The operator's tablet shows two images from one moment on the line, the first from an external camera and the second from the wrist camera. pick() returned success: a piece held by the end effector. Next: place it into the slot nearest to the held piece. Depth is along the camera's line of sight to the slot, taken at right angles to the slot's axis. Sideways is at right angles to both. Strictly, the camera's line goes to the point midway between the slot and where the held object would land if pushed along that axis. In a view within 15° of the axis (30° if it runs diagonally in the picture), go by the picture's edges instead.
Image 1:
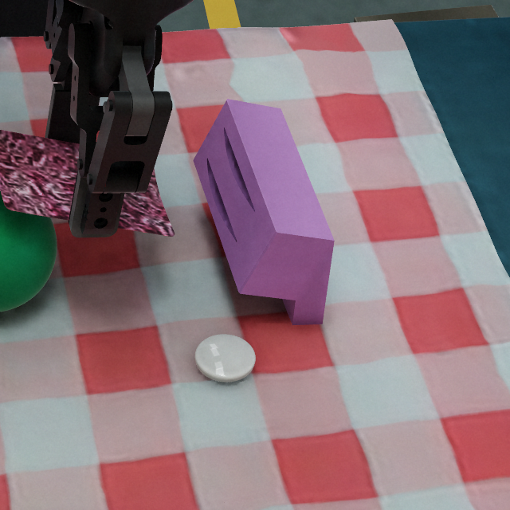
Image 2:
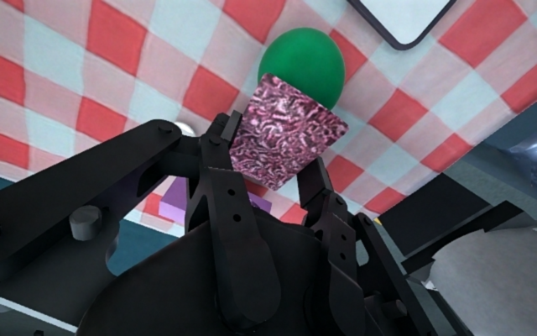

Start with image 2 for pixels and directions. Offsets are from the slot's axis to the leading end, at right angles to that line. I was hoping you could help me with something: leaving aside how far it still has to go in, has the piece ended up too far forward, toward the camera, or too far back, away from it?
back
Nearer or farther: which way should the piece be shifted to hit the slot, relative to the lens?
Nearer
